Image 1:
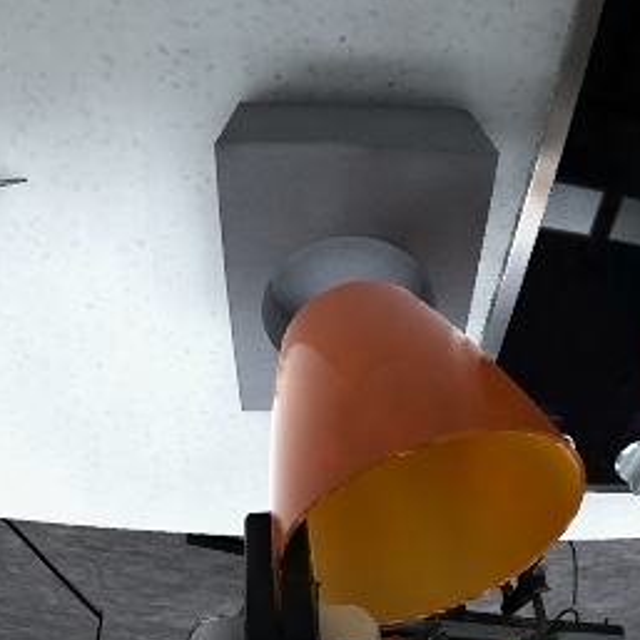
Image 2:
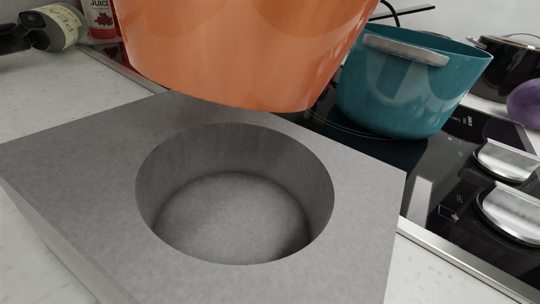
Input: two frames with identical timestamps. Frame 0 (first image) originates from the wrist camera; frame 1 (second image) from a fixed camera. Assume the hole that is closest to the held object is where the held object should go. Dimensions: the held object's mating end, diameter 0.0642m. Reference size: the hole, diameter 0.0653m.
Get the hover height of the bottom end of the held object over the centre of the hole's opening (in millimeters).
29 mm
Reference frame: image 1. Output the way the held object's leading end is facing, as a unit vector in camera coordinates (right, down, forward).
[-0.29, -0.70, 0.65]
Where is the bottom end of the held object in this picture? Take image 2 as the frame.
[229, 81]
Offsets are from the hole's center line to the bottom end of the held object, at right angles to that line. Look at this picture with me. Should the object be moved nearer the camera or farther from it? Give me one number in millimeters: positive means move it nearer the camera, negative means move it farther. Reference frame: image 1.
-8 mm
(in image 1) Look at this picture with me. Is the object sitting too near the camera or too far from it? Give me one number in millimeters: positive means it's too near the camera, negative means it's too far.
+8 mm
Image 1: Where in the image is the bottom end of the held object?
[356, 344]
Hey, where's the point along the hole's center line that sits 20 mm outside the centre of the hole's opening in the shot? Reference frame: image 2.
[247, 122]
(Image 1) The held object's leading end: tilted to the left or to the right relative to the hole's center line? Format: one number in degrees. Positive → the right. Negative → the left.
-13
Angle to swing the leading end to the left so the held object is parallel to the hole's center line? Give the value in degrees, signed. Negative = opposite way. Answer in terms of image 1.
-13
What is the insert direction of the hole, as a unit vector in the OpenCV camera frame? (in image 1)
[-0.07, -0.73, 0.68]
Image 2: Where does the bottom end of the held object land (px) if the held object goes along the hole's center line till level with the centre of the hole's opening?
[225, 159]
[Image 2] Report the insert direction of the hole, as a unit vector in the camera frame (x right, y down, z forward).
[-0.16, 0.79, 0.60]
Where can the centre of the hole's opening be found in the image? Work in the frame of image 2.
[241, 172]
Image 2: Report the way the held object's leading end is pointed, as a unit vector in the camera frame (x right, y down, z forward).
[-0.26, 0.87, 0.42]
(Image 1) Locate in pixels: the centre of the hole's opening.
[349, 314]
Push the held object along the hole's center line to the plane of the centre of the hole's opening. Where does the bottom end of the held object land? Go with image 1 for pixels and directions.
[354, 295]
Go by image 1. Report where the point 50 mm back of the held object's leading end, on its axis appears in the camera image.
[403, 457]
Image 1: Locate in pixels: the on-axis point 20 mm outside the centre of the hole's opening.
[350, 347]
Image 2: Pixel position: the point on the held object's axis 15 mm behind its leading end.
[240, 24]
